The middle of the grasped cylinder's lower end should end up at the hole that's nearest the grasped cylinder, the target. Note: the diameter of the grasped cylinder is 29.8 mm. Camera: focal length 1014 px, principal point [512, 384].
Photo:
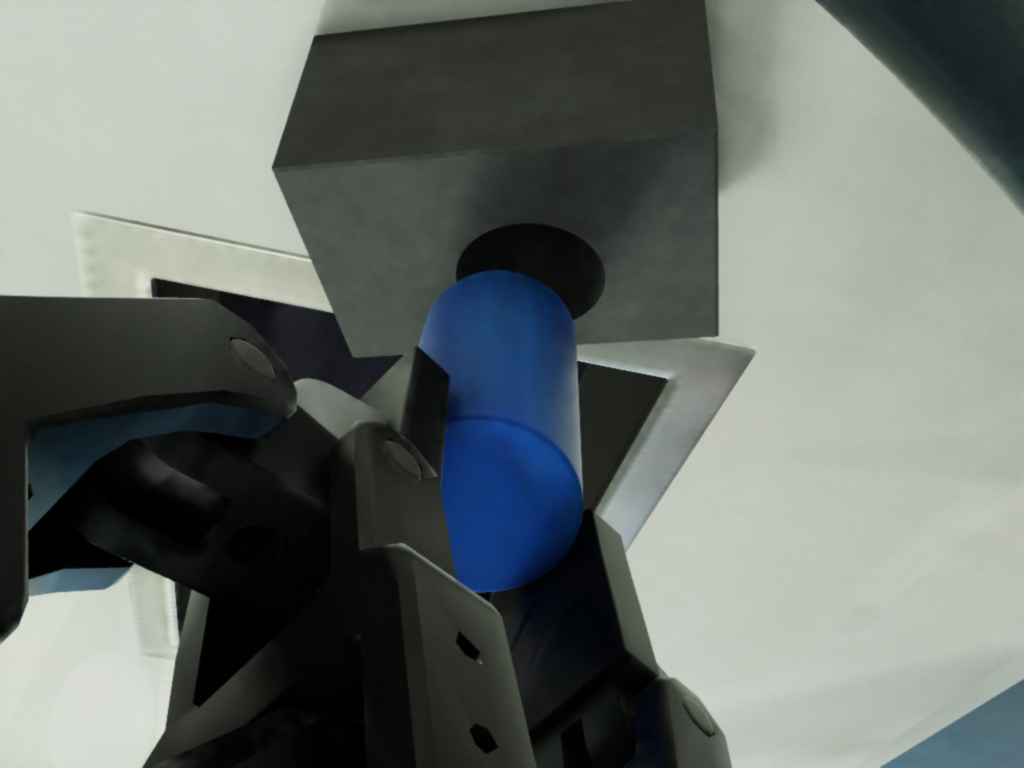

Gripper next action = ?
Swing the grasped cylinder's back end 26 degrees away from the viewer, pivoting on its leading end. Move the grasped cylinder 5.1 mm to the right. Then slide it straight in.
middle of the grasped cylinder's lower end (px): [499, 341]
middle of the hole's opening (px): [530, 278]
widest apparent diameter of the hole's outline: 149 px
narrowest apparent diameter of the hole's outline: 104 px
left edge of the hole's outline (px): [455, 272]
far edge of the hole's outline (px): [525, 328]
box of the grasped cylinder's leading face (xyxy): [424, 269, 575, 408]
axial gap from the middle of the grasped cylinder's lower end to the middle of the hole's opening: 17.2 mm
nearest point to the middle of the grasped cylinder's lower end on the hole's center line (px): [525, 342]
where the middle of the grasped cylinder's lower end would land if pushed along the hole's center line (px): [505, 278]
